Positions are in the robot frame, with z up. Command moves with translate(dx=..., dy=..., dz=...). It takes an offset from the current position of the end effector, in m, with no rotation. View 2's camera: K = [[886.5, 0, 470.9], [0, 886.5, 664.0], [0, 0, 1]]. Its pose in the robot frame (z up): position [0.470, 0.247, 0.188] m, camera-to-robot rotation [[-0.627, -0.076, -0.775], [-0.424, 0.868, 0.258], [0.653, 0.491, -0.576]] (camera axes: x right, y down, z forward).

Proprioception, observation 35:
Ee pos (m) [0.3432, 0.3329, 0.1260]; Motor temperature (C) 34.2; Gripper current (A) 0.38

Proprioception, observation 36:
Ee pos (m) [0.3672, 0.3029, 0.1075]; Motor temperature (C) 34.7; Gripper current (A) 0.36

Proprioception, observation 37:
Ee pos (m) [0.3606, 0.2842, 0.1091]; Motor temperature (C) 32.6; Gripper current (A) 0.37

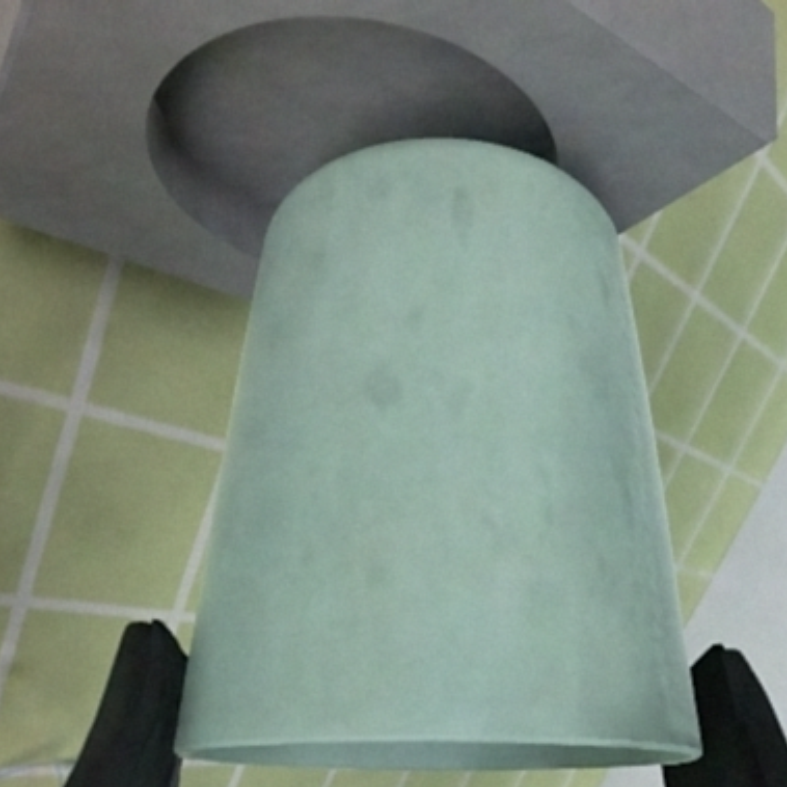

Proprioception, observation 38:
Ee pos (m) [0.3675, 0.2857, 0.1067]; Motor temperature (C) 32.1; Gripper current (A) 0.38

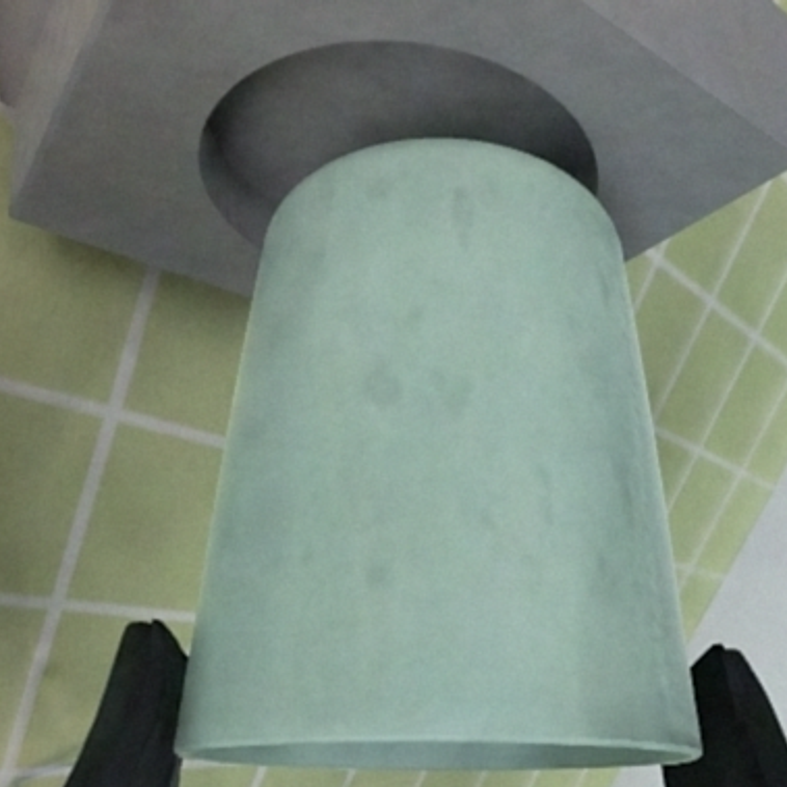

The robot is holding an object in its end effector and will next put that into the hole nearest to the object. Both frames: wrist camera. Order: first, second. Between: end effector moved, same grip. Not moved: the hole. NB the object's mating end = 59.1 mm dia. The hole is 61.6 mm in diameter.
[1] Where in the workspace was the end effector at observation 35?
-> [0.3432, 0.3329, 0.1260]
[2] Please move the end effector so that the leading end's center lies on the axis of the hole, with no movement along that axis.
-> translate(dx=0.0083, dy=0.0009, dz=-0.0014)
